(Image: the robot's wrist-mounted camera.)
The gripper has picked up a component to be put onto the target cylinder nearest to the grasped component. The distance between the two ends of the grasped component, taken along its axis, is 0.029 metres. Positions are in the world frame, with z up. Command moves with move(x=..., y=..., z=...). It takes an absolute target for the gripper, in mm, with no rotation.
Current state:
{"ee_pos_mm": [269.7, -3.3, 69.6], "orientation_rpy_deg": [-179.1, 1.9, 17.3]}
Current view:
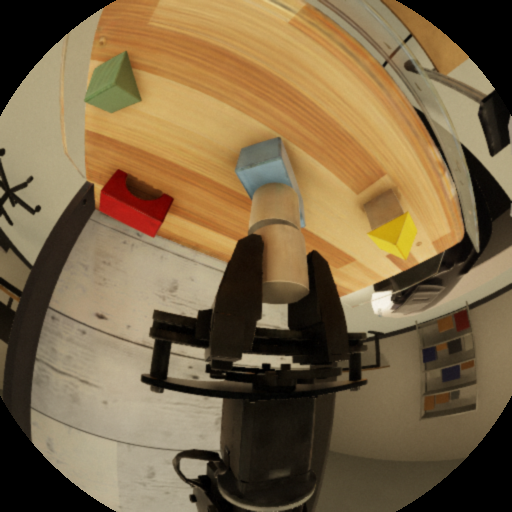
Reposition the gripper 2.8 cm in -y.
move(x=269.7, y=-31.3, z=69.6)
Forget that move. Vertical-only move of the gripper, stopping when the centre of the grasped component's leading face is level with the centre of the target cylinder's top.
move(x=269.7, y=-3.3, z=66.4)
